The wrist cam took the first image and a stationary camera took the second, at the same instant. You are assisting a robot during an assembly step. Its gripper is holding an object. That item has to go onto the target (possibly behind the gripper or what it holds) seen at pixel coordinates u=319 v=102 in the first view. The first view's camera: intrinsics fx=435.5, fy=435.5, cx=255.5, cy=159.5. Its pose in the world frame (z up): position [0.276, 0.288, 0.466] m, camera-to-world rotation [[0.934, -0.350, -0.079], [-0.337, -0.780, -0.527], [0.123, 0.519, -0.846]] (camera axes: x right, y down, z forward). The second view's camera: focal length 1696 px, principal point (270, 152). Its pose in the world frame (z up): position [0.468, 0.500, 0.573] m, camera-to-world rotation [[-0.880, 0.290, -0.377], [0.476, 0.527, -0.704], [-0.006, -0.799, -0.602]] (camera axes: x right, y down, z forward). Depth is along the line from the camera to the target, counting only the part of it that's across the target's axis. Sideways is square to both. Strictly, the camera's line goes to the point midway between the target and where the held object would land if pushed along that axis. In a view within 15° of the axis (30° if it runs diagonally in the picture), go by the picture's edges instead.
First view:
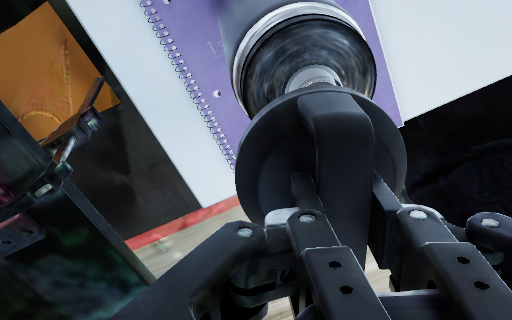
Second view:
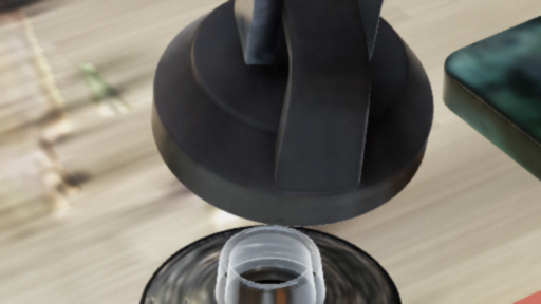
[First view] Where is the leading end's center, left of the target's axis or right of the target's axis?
left
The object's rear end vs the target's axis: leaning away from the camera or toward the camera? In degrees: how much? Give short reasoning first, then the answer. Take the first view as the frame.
If it were straight, the object would be seen about 35° from end-on
It's seen about 25° from end-on
Its rear end leans 35 - 25 = 10° toward the camera, so its leading end points away from the camera
Final answer: toward, 10°
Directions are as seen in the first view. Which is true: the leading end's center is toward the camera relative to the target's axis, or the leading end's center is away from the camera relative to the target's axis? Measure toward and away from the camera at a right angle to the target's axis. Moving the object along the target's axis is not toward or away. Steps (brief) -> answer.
The first view: leading end at (316, 165), target at (319, 102)
The second view: leading end at (289, 122), target at (269, 256)
Let g be the gap along the axis, d the offset away from the first view's camera, and s the offset to the right in the first view
s ≈ -15.4 mm
In the first view it looks 24.3 mm out along the axis: 0.48 g + 0.88 d + 0.06 s = 24.3
In the second view it looks 36.6 mm out along the axis: 0.76 g + 0.52 d - 0.38 s = 36.6
Solving: g = 33.3 mm, d = 10.5 mm
Final answer: away
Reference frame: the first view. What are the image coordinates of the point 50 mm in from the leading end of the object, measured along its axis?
(341, 217)
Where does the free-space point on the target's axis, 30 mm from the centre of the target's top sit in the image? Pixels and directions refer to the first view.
(335, 129)
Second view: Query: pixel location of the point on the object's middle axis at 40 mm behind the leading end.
(305, 14)
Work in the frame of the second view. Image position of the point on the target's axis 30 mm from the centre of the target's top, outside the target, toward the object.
(268, 170)
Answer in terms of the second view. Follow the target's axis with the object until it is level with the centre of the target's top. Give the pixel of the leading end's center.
(289, 215)
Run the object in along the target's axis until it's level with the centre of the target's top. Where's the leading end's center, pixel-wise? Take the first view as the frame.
(301, 132)
